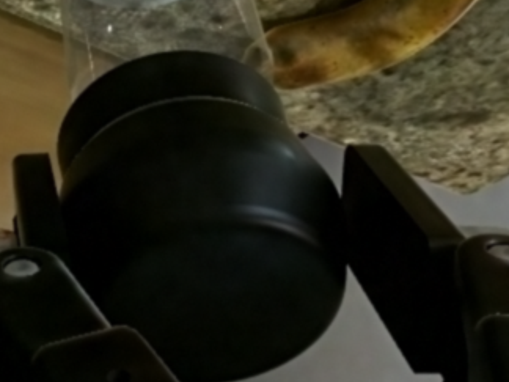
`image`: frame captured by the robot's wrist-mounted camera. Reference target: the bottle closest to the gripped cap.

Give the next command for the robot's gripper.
Swing the gripped cap's rear end 2.6 deg left and 17.2 deg away from the camera, pivoting on its leading end. Move the gripped cap 2.0 mm right. Then guide it straight on.
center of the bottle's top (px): x=172, y=96
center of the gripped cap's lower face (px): x=171, y=143
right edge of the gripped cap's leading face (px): x=287, y=120
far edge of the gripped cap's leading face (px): x=188, y=222
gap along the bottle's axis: 11.5 mm
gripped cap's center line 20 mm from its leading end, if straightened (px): x=188, y=232
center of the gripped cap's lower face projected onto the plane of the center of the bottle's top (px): x=162, y=97
